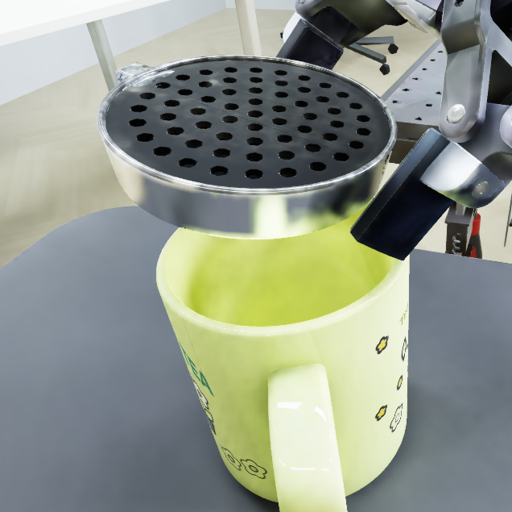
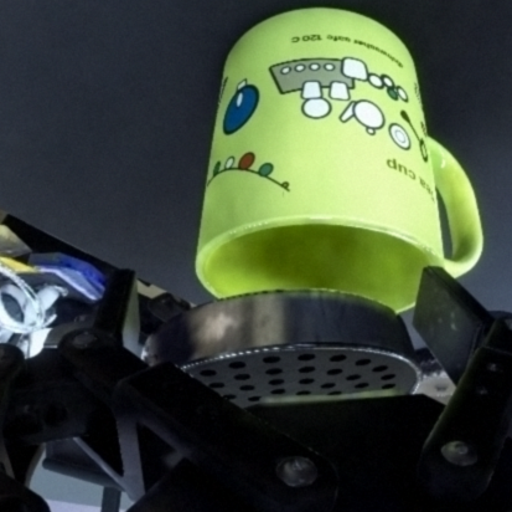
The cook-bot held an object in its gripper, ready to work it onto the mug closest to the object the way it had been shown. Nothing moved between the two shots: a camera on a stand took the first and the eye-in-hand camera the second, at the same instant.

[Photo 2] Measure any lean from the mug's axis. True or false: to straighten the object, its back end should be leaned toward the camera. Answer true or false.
false
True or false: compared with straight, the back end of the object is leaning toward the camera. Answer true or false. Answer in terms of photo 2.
true
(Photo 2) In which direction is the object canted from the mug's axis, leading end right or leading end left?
left
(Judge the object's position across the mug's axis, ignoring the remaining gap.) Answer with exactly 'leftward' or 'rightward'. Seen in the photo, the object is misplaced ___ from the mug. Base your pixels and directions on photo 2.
leftward
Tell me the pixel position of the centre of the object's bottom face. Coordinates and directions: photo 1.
(255, 159)
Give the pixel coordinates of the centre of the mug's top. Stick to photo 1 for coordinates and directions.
(284, 242)
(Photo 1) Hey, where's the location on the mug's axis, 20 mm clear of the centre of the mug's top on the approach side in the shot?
(275, 191)
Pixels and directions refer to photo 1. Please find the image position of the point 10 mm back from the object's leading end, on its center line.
(255, 132)
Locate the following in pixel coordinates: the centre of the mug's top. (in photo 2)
(320, 282)
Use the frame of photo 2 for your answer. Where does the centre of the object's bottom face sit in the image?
(275, 352)
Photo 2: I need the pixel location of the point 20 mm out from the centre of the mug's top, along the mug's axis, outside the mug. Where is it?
(319, 338)
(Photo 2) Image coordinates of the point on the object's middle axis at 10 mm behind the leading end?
(278, 381)
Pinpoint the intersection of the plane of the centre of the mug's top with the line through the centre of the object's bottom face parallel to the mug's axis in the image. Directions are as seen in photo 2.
(279, 280)
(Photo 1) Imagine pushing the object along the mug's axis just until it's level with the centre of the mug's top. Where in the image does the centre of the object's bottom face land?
(267, 223)
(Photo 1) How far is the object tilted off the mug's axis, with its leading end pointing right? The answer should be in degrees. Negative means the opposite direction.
-9.2
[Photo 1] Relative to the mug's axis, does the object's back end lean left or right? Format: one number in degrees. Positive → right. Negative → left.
9.2
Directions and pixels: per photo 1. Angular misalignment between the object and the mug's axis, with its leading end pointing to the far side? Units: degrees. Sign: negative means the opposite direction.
5.4
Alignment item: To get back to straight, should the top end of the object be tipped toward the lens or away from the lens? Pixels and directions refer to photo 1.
The top end should be tipped 5.4° away from the lens.
